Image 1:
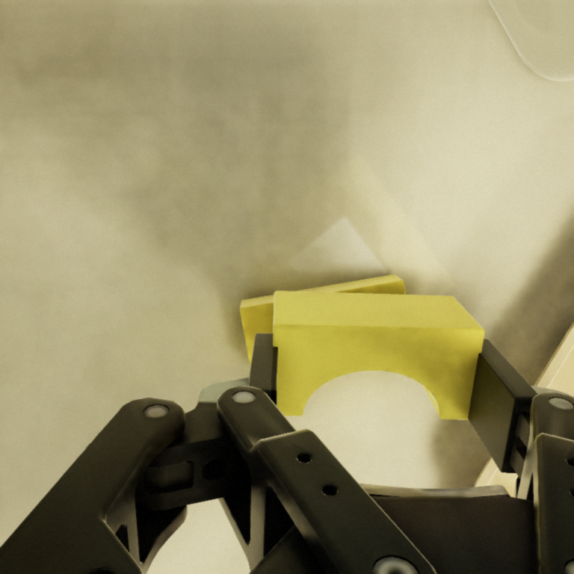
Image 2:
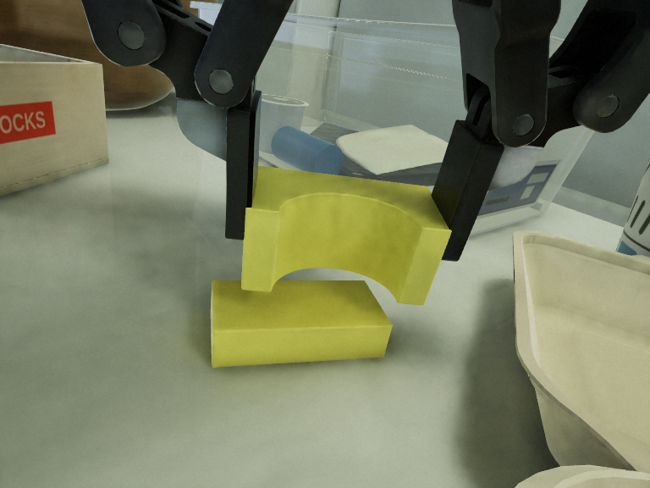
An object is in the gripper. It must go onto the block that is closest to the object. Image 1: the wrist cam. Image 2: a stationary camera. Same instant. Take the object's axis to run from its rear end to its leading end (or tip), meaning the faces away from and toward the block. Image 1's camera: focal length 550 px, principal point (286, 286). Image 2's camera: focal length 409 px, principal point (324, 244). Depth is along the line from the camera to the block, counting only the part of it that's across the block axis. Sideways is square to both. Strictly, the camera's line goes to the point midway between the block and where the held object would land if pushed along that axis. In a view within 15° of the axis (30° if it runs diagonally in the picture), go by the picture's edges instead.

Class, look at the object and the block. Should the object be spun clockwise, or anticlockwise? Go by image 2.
anticlockwise
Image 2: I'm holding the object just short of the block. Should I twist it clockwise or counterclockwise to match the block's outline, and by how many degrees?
Counterclockwise, 11 degrees.
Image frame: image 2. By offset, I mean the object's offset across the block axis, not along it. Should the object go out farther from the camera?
No
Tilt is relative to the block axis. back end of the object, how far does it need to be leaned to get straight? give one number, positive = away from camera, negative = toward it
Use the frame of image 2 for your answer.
+8°
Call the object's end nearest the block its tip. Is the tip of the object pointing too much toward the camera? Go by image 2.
No
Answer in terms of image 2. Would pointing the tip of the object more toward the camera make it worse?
No
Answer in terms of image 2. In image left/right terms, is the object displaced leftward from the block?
No
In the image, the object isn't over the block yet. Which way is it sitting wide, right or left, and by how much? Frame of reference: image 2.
Right, 9.0 mm
